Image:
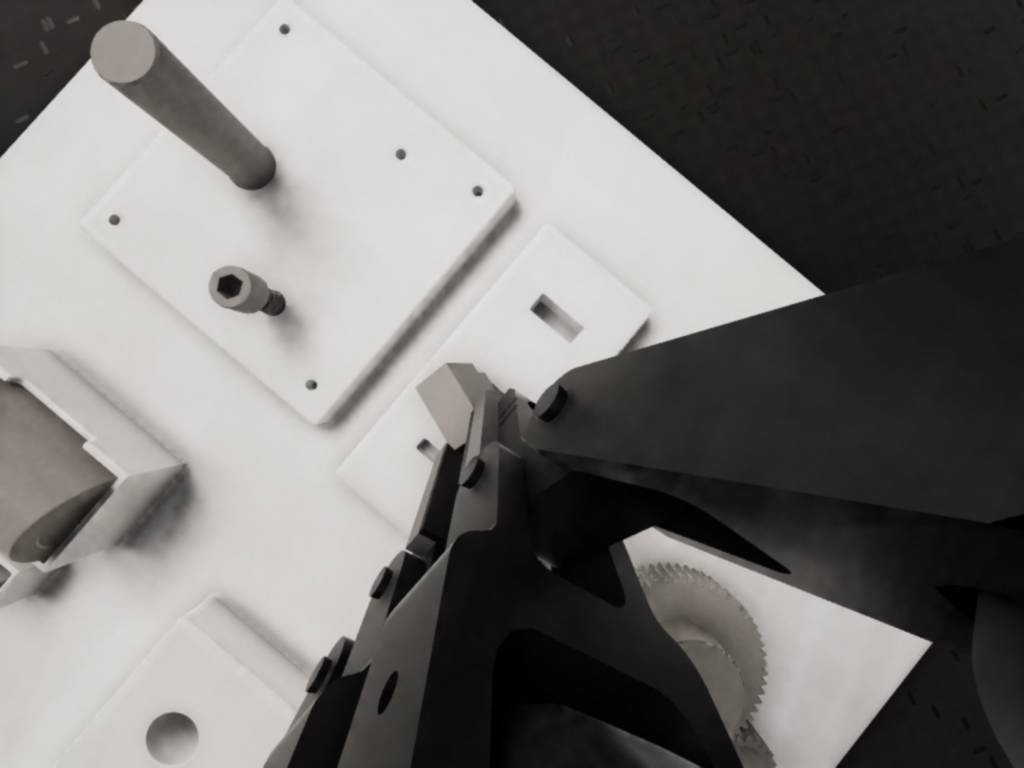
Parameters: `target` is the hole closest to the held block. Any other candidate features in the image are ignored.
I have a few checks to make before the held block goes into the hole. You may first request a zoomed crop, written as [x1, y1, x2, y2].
[420, 330, 550, 460]
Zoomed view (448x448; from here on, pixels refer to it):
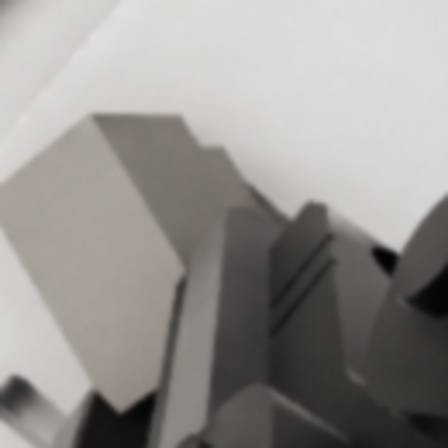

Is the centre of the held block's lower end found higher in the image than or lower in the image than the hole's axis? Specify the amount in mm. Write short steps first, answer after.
Leading end at (235, 237), hole at (240, 241)
Gap along the axis ≈ 3.3 mm
Pushed straight in, it lands at (237, 236)
Its miss has a component of 5.1 px toward the top of the picture
Scale that way ≈ 9.83 px/mm
Offset = 5.1 / 9.83 = 0.5 mm
=> Higher, 0.5 mm

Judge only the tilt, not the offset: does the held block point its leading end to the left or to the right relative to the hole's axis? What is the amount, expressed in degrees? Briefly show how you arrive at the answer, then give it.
Leading end at (235, 237)
20 mm back along its center line: (136, 258)
If it were straight, that would be at (222, 242)
The difference has a component of 86.9 px to the left
At about 12.06 px/mm, that's 86.9 / 12.06 = 7.2 mm
Its tail end leans asin(7.2 / 20) = 21° that way, so its leading end points to the right
=> Right, 21 degrees

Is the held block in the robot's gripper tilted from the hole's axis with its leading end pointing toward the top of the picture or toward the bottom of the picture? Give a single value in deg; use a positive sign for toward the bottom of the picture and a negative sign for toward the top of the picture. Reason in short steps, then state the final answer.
Leading end at (235, 237)
20 mm back along its center line: (136, 258)
If it were straight, that would be at (222, 242)
The difference has a component of 16.8 px toward the bottom of the picture
At about 12.06 px/mm, that's 16.8 / 12.06 = 1.4 mm
Its tail end leans asin(1.4 / 20) = 4° that way, so its leading end points toward the top of the picture
=> -4

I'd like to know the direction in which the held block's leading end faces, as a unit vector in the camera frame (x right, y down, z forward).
[0.35, -0.05, 0.94]

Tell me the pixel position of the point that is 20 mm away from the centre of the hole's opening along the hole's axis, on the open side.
(228, 247)

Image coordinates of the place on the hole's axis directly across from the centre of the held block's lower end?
(238, 242)
